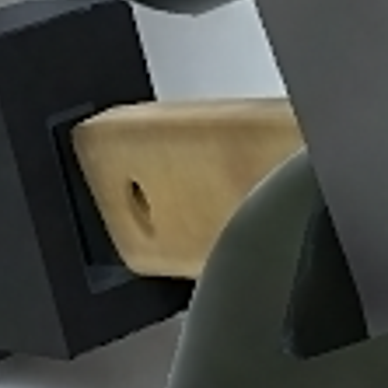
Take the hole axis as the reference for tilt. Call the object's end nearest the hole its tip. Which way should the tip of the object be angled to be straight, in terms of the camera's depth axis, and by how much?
Toward the camera, 11.2°
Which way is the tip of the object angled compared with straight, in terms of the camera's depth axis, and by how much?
Away from the camera, 11.2°
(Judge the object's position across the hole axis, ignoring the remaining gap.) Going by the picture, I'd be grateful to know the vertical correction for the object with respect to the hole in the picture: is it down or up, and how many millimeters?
Down, 1.1 mm
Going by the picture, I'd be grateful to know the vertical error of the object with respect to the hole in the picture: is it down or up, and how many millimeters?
Up, 1.1 mm
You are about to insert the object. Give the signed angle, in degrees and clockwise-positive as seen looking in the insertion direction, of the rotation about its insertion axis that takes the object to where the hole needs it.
+7.0°
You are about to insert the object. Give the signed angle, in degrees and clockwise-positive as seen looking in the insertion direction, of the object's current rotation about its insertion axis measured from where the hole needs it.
-7.0°
